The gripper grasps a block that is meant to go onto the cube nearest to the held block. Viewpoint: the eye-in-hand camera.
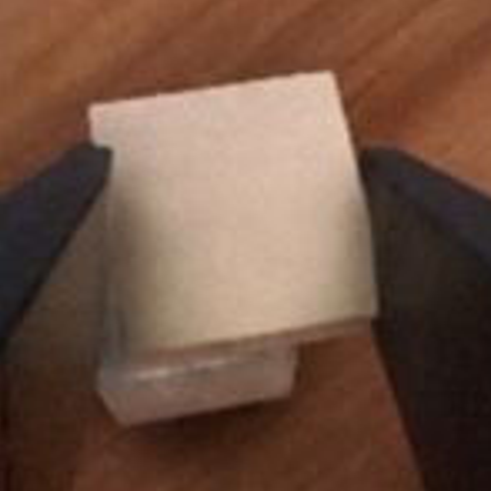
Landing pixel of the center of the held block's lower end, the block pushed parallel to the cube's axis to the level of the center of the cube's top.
x=224, y=284
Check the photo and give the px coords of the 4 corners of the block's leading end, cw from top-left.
x=93, y=147, x=311, y=114, x=364, y=333, x=126, y=374
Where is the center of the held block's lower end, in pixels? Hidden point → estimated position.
x=224, y=236
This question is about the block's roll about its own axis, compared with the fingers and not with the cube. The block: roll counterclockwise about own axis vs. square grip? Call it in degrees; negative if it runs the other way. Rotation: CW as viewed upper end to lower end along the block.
10
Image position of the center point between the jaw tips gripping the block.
x=220, y=188
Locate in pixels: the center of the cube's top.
x=180, y=269
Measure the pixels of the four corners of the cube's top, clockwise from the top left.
x=71, y=192, x=258, y=161, x=301, y=354, x=93, y=389
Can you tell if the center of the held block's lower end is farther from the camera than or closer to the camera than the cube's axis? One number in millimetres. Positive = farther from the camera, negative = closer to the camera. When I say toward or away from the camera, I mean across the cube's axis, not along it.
-3
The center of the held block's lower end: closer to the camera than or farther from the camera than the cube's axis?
closer
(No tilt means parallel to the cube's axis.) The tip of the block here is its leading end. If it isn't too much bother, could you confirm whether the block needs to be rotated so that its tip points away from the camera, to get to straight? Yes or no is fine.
No
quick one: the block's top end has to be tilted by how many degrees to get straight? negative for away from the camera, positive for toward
-7°
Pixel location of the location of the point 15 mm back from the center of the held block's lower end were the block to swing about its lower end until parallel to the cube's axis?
x=223, y=189
